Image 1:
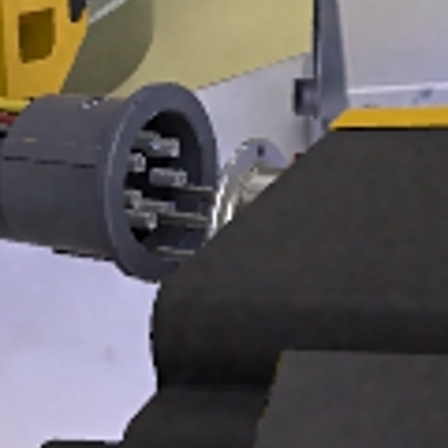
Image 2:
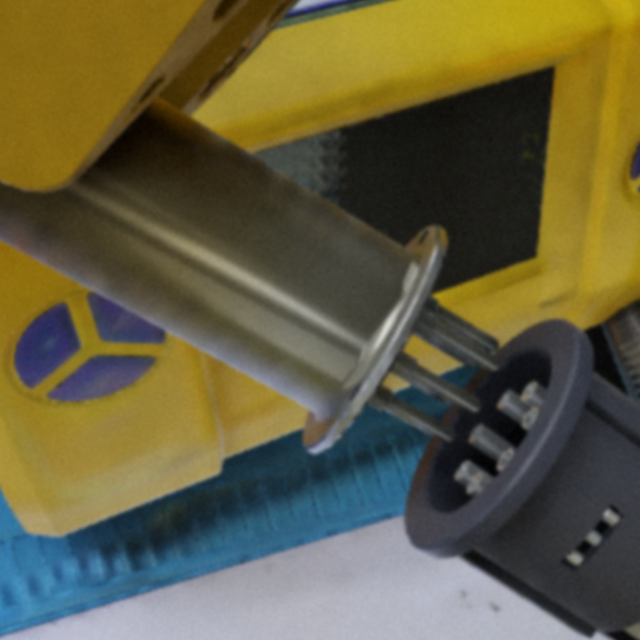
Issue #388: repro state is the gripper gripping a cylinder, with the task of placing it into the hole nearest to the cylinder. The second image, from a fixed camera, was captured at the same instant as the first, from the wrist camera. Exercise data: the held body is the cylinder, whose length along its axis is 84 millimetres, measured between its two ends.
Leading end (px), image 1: (175, 227)
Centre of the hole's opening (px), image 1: (166, 181)
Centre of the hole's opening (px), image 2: (486, 428)
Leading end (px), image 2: (472, 394)
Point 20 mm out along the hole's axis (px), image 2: (338, 326)
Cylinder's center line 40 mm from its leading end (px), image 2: (154, 210)
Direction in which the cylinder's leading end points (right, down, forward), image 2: [0.82, 0.49, 0.29]
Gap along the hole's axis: 1.5 mm
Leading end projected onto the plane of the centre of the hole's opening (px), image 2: (481, 401)
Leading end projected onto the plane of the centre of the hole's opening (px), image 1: (167, 226)
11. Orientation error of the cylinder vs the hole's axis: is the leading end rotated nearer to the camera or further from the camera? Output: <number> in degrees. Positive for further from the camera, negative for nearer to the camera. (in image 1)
-6
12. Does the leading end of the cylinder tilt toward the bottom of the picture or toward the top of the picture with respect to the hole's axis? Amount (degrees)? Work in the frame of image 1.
0°
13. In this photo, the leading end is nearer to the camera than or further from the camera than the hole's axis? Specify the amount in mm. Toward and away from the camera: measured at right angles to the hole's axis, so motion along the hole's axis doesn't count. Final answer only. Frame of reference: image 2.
Further, 6.4 mm
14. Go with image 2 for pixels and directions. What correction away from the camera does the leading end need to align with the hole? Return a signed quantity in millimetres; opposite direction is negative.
-6.4
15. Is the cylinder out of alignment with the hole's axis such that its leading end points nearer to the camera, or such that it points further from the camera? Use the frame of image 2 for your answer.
Nearer
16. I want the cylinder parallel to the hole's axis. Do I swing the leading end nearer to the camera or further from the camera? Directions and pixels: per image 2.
Further
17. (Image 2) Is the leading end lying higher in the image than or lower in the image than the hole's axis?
Higher
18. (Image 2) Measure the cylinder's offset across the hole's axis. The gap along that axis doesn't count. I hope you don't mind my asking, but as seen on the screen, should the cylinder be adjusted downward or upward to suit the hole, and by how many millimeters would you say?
Downward, 2.2 mm
